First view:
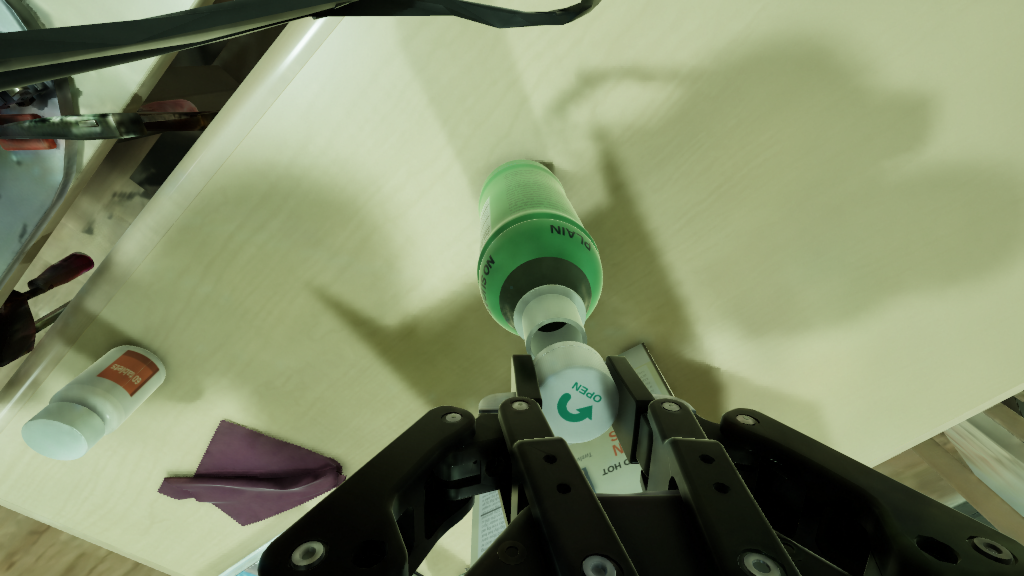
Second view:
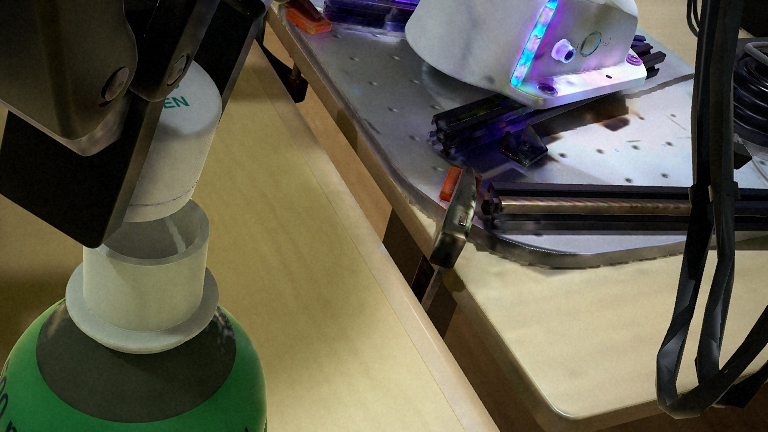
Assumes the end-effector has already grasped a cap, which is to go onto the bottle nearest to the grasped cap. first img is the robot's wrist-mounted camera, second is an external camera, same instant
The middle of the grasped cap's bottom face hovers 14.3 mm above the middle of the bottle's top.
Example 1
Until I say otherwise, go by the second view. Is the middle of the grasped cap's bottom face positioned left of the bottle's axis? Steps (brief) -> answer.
Leading end at (117, 163), bottle at (148, 223)
Gap along the axis ≈ 14.3 mm
Pushed straight on, it lands at (116, 219)
Its miss has a component of 32.0 px left
Scale that way ≈ 5.08 px/mm
Offset = 32.0 / 5.08 = 6.3 mm
Answer: Yes
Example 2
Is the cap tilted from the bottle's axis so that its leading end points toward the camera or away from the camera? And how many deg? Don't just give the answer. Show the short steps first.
Leading end at (117, 163)
10 mm back along its center line: (129, 126)
If it were straight, that would be at (118, 121)
The difference has a component of 2.9 px toward the camera
At about 3.05 px/mm, that's 2.9 / 3.05 = 1.0 mm
Its back end leans asin(1.0 / 10) = 6° that way, so its leading end points away from the camera
Answer: Away, 6 deg
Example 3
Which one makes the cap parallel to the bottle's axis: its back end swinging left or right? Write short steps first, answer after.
Leading end at (117, 163)
10 mm back along its center line: (129, 126)
If it were straight, that would be at (118, 121)
The difference has a component of 11.2 px right
At about 5.62 px/mm, that's 11.2 / 5.62 = 2.0 mm
Its back end leans asin(2.0 / 10) = 12° that way, so its leading end points left
Answer: Left
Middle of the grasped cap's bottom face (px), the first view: (567, 378)
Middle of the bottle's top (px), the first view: (556, 343)
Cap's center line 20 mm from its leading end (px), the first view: (576, 405)
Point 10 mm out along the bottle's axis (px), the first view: (560, 358)
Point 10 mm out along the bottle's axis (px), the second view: (150, 185)
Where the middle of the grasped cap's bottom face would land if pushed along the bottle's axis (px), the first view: (561, 355)
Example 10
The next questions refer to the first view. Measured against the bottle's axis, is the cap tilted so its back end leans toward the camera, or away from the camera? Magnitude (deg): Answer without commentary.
Toward, 12 deg
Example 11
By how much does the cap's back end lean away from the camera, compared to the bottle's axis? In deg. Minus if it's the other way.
-12
